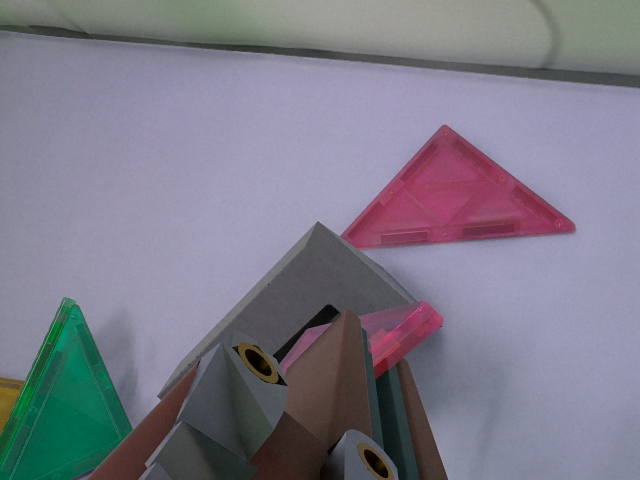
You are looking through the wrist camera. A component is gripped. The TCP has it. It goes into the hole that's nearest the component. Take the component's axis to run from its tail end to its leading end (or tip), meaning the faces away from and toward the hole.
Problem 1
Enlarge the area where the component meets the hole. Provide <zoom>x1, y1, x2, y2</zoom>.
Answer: <zoom>170, 150, 460, 440</zoom>
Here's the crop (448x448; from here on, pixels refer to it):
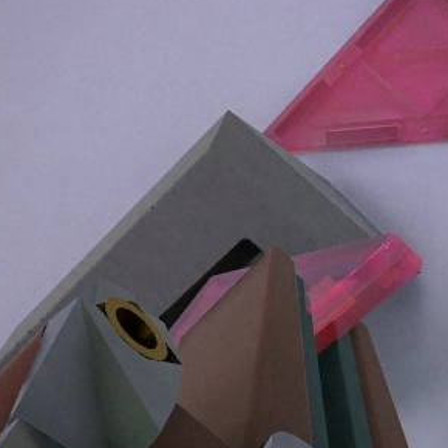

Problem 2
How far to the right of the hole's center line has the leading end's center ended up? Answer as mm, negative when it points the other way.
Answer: 2.9

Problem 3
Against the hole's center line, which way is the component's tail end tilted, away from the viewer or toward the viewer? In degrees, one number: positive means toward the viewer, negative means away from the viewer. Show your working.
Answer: If it were straight, the component would be seen about 32° from end-on
It's seen about 31° from end-on
Its tail end leans 32 - 31 = 1° toward the viewer, so its leading end points away from the viewer
Answer: 1

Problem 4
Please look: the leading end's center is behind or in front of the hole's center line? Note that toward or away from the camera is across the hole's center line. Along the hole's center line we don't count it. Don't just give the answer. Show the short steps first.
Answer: Leading end at [222, 286], hole at [200, 307]
Gap along the axis ≈ 16.8 mm
Pushed straight in, it lands at [236, 246]
Its miss has a component of 69.8 px toward the viewer
Scale that way ≈ 4.03 px/mm
Offset = 69.8 / 4.03 = 17.3 mm
Answer: In front

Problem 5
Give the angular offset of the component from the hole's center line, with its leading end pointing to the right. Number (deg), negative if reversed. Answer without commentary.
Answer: 1

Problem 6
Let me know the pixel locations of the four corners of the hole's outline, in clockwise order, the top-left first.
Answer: [127, 346], [245, 235], [278, 264], [158, 373]

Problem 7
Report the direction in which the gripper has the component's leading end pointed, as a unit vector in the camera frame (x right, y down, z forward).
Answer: [0.17, -0.35, 0.92]
